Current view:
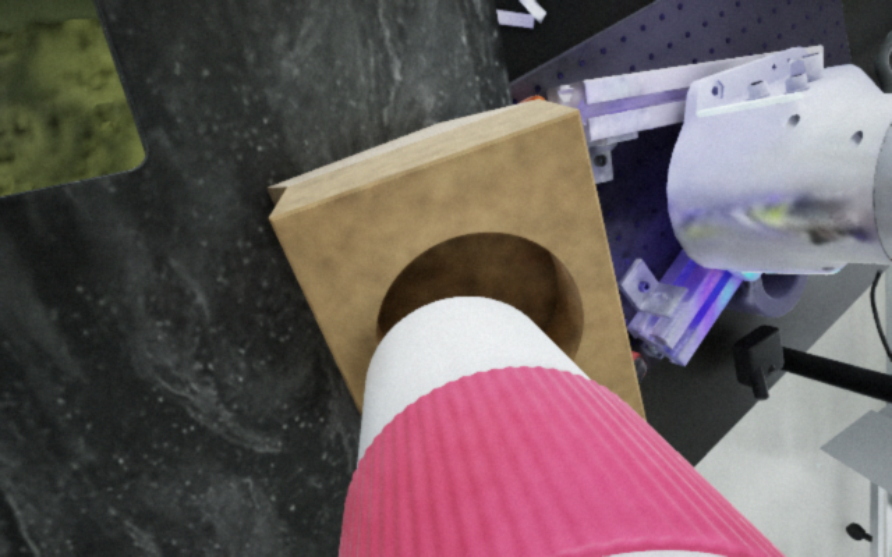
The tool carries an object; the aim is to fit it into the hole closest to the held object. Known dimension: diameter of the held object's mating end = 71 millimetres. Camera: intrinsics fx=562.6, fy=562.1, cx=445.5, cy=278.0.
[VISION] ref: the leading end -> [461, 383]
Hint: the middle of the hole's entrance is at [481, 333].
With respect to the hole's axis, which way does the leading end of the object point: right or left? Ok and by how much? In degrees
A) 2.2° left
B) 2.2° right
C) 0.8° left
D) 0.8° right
A
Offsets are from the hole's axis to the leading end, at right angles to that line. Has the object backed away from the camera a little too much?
Yes
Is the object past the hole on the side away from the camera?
Yes
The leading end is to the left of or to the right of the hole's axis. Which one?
Left
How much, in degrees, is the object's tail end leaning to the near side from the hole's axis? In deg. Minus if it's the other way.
2.6
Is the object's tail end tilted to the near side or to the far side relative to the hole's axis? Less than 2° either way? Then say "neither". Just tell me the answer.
Near side
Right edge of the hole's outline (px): [581, 299]
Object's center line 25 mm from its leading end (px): [475, 422]
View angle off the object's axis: 30.7°
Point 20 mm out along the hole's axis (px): [493, 361]
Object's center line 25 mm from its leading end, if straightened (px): [473, 426]
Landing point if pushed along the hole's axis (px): [459, 379]
